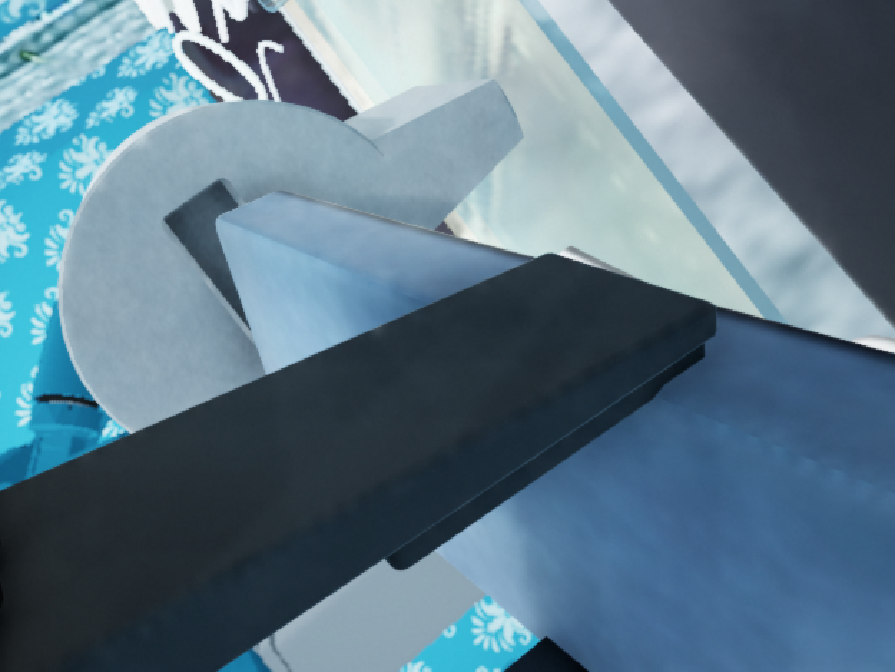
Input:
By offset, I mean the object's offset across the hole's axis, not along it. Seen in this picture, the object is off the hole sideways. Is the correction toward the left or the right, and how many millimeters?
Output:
Toward the left, 2.8 mm
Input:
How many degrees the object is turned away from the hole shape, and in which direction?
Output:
16° clockwise
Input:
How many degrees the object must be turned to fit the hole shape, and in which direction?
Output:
16° counterclockwise
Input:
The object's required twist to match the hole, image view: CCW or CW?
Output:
CCW
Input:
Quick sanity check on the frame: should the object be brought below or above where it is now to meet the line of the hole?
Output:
Above
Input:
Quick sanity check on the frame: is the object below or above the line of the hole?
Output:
Below
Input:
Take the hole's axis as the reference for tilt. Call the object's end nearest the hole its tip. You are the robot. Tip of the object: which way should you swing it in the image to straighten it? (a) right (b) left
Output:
a
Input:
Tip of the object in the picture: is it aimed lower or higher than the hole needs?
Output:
higher
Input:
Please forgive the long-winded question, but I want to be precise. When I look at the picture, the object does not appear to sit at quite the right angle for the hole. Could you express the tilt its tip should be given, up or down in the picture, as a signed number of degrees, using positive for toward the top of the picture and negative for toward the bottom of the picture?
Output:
-2°
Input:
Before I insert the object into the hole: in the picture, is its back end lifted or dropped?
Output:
Dropped
